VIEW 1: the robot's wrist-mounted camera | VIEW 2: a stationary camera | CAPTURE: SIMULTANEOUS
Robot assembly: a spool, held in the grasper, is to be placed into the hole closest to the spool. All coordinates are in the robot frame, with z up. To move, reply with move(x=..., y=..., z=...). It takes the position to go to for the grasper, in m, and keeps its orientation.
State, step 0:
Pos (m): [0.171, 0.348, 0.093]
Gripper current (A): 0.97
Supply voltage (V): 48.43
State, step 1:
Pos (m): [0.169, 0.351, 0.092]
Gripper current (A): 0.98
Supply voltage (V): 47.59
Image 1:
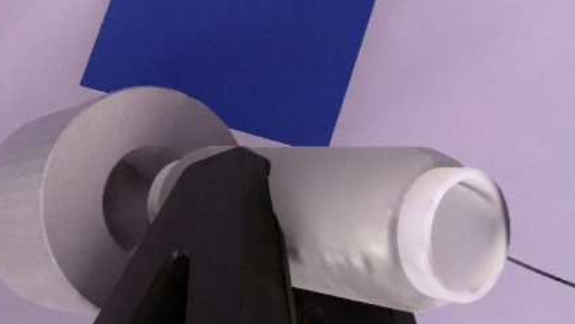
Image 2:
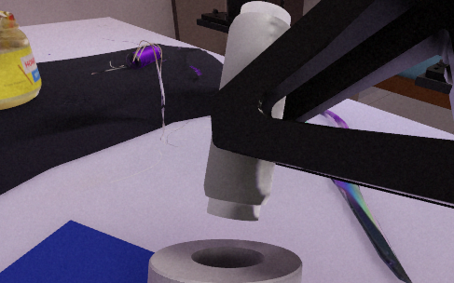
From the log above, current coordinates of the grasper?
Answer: [0.169, 0.351, 0.092]

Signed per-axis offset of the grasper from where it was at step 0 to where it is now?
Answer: [-0.002, 0.003, -0.001]
